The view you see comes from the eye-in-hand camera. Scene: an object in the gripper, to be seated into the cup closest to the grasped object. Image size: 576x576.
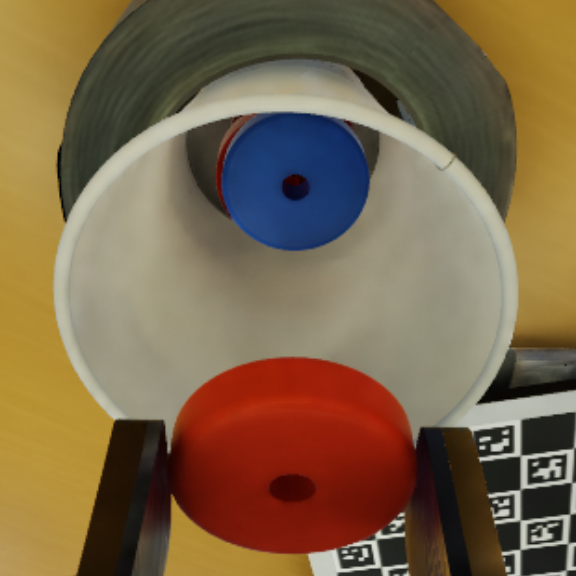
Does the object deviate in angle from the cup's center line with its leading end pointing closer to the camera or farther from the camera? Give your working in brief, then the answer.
Leading end at [291, 437]
10 mm back along its center line: [292, 489]
If it were straight, that would be at [292, 483]
The difference has a component of 6.7 px farther from the camera
At about 4.93 px/mm, that's 6.7 / 4.93 = 1.4 mm
Its tail end leans asin(1.4 / 10) = 8° that way, so its leading end points closer to the camera
=> Closer

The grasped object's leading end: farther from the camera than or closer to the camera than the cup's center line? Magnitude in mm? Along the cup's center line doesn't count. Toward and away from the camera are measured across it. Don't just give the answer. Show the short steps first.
Leading end at [291, 437], cup at [287, 320]
Gap along the axis ≈ 32.7 mm
Pushed straight in, it lands at [289, 323]
Its miss has a component of 2.3 px farther from the camera
Scale that way ≈ 4.28 px/mm
Offset = 2.3 / 4.28 = 0.5 mm
=> Farther, 0.5 mm

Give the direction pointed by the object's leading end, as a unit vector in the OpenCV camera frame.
[0.01, -0.63, 0.78]

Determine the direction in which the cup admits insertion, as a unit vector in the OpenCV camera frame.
[0.00, -0.51, 0.86]

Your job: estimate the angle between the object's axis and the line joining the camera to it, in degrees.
50°
